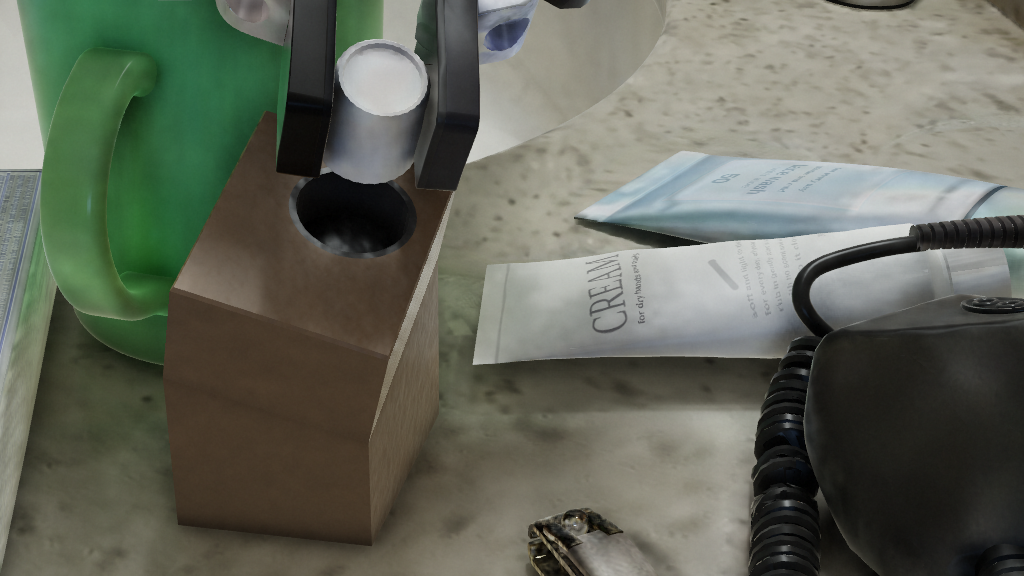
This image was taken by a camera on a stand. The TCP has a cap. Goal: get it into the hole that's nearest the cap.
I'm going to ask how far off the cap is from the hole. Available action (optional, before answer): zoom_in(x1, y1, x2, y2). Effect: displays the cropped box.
zoom_in(140, 10, 490, 360)
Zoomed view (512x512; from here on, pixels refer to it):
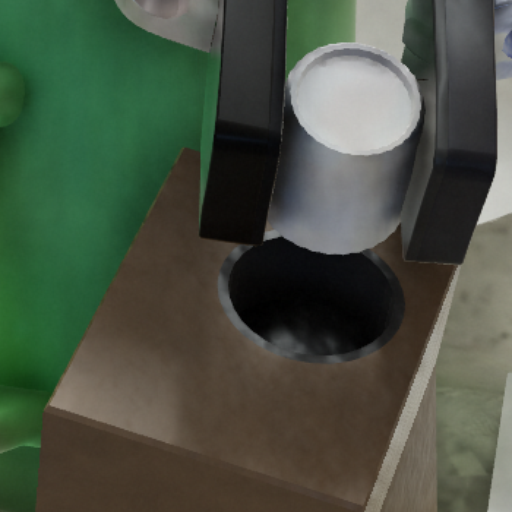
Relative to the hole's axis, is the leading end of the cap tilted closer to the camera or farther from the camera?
Farther
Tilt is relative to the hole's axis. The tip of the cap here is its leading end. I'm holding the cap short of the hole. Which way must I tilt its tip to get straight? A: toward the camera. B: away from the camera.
A
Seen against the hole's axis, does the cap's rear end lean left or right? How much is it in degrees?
2° right
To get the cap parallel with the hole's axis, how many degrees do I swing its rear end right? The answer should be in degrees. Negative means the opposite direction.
-2
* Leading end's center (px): (329, 187)
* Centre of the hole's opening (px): (311, 293)
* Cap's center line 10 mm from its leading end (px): (342, 143)
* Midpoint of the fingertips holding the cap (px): (342, 208)
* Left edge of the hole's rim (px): (228, 277)
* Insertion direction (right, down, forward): [-0.21, 0.65, 0.74]
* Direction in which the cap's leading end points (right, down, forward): [-0.22, 0.41, 0.88]
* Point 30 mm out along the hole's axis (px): (347, 110)
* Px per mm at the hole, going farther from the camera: 6.0
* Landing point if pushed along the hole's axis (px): (309, 294)
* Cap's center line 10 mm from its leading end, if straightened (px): (342, 124)
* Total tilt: 16°
